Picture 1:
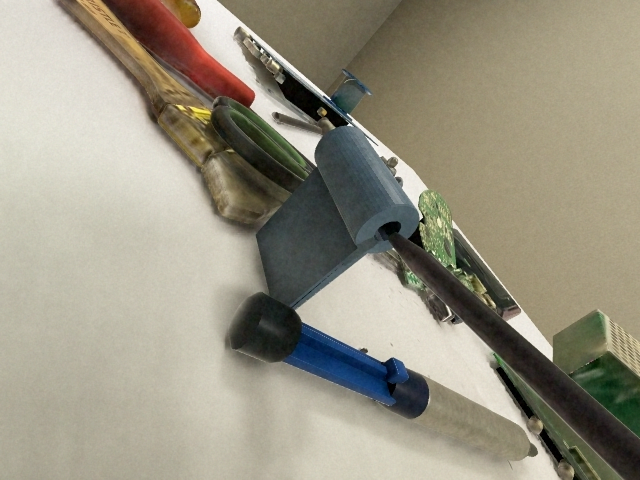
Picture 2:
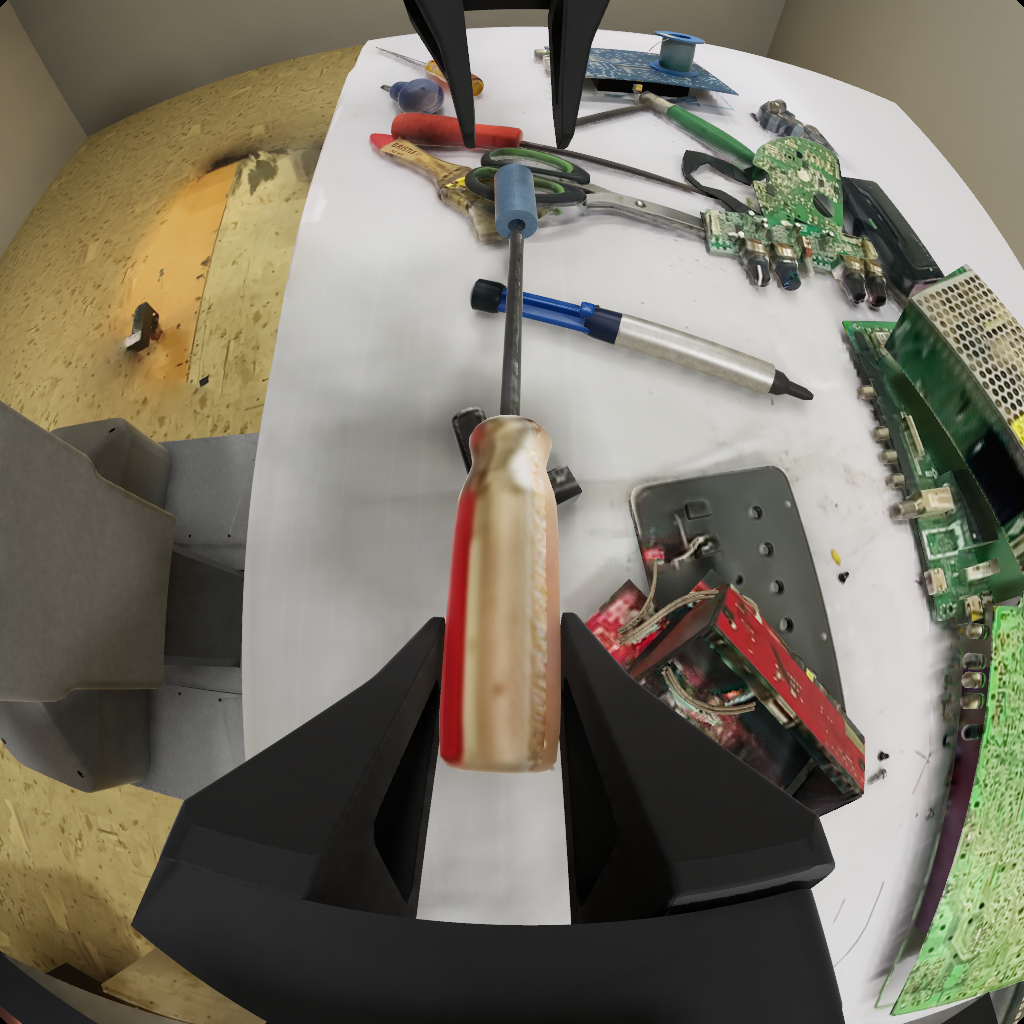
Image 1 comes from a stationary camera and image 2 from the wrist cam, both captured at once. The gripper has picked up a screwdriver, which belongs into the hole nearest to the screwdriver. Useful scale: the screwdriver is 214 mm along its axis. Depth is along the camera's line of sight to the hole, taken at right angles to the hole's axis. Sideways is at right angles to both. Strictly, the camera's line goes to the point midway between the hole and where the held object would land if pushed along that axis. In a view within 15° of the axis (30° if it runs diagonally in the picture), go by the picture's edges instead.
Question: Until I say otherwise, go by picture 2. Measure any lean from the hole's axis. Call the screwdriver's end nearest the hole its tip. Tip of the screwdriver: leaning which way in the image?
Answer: Right
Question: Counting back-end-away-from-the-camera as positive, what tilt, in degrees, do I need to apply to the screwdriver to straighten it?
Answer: 13 degrees
